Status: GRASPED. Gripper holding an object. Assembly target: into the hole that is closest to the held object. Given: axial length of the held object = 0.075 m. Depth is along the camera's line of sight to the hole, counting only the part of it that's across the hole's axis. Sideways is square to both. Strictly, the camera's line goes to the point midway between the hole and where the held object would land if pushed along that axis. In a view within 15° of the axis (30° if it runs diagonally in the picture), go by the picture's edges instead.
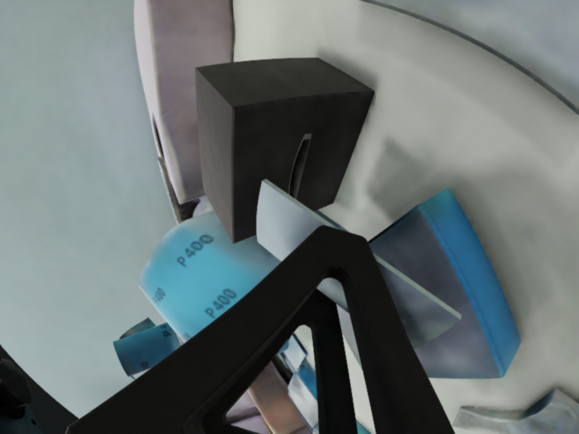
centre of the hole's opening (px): (296, 172)
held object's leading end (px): (259, 214)
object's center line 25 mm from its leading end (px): (312, 254)
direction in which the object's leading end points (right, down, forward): [-0.76, -0.55, 0.35]
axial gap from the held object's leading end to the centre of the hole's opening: 14.9 mm
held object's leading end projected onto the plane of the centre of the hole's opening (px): (242, 189)
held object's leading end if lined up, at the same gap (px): (316, 194)
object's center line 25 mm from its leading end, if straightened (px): (295, 267)

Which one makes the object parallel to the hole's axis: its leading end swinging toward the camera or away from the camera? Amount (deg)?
away, 8 degrees

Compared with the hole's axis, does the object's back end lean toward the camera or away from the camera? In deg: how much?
away, 8 degrees

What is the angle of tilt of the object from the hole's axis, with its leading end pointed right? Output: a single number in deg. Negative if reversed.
-16

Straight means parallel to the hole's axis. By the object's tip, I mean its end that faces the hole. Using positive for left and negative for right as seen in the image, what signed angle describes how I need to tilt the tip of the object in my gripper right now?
-16°

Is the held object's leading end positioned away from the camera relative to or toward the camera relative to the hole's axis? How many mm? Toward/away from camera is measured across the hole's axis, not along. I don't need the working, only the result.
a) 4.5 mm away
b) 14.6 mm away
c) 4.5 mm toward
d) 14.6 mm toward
d

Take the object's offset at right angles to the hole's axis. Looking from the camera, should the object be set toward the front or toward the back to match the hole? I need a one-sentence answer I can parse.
It should be set toward the back.

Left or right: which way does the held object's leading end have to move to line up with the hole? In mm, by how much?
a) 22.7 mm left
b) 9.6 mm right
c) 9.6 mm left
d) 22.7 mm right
d

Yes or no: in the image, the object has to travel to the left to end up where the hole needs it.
No
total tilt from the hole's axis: 18 degrees
